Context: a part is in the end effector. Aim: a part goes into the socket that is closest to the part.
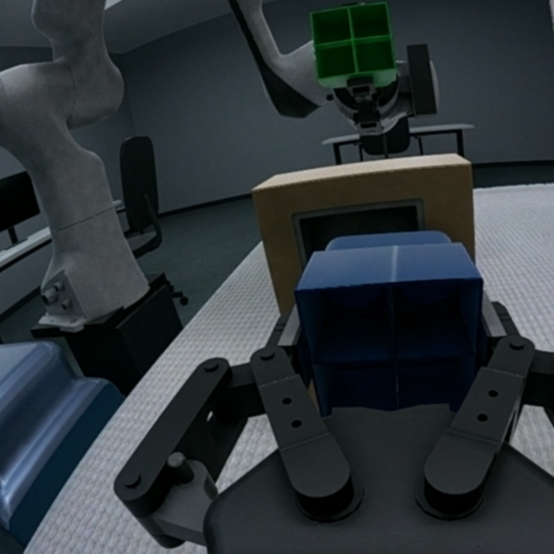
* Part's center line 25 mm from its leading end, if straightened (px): (392, 315)
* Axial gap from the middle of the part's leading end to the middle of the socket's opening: 28.2 mm
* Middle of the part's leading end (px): (391, 290)
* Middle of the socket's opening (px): (364, 266)
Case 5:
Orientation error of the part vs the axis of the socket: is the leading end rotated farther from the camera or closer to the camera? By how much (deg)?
1 deg closer
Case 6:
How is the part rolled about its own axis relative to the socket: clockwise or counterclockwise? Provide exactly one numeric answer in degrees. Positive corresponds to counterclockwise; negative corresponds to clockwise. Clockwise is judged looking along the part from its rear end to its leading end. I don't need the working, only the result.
-2
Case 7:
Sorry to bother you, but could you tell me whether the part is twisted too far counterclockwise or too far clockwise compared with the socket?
Clockwise
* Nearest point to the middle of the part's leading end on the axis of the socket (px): (361, 288)
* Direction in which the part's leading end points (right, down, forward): [0.03, -0.47, 0.88]
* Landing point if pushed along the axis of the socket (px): (391, 269)
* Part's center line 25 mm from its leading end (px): (392, 316)
